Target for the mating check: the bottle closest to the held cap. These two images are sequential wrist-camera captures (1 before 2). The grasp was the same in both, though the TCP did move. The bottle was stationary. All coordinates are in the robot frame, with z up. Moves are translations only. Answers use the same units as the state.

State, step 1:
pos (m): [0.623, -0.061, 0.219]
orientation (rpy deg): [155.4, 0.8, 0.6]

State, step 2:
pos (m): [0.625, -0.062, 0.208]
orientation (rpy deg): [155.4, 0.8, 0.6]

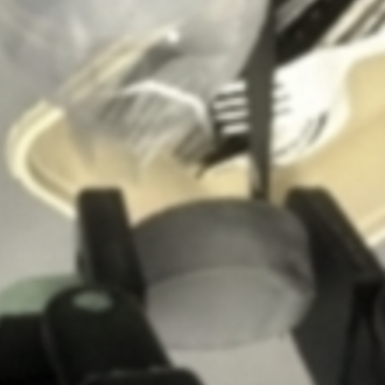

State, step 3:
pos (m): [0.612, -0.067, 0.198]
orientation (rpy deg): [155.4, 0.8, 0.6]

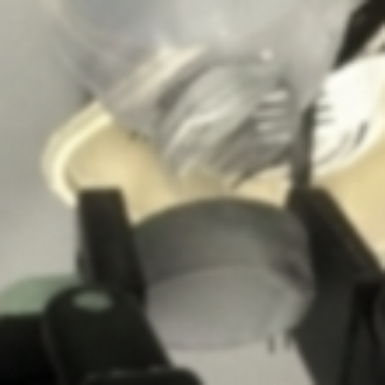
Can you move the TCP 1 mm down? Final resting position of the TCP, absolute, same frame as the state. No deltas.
[0.612, -0.067, 0.197]
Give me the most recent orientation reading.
[155.4, 0.8, 0.6]
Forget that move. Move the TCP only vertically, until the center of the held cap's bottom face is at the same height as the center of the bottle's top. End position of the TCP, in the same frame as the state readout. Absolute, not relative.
[0.612, -0.067, 0.188]
